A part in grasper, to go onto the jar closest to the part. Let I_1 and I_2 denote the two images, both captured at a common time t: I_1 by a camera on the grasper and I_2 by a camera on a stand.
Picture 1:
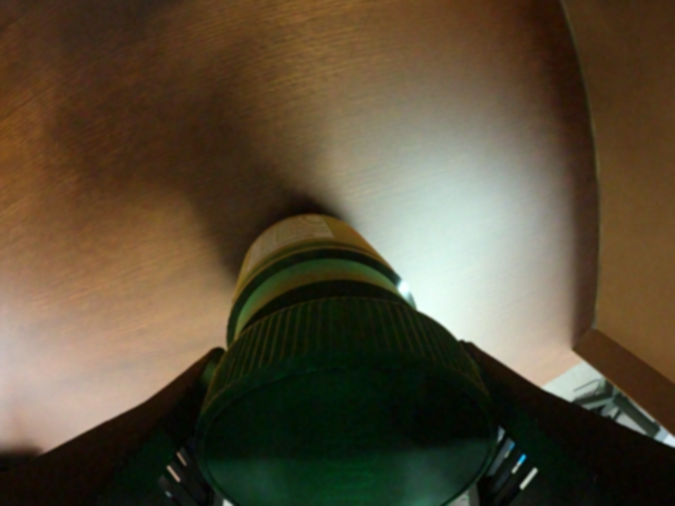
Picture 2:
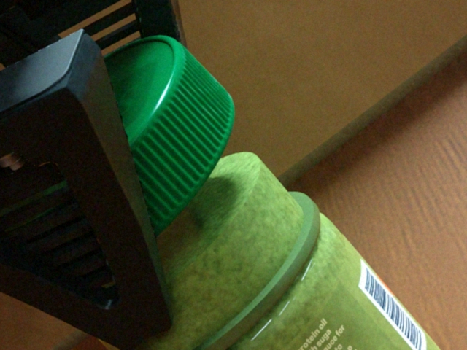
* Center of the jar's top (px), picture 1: [334, 375]
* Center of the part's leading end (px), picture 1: [344, 413]
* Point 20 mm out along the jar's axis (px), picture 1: [347, 424]
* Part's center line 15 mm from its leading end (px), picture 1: [348, 459]
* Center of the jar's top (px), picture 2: [165, 233]
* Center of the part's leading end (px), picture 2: [128, 187]
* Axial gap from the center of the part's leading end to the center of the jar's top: 0.0154 m
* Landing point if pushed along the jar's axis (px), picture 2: [168, 231]
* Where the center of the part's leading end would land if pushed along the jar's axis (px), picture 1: [335, 377]

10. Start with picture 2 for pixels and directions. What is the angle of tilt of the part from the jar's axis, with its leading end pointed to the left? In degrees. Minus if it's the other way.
-3

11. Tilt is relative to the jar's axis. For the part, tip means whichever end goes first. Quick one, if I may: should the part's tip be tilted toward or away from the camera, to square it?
Toward

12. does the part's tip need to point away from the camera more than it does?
no
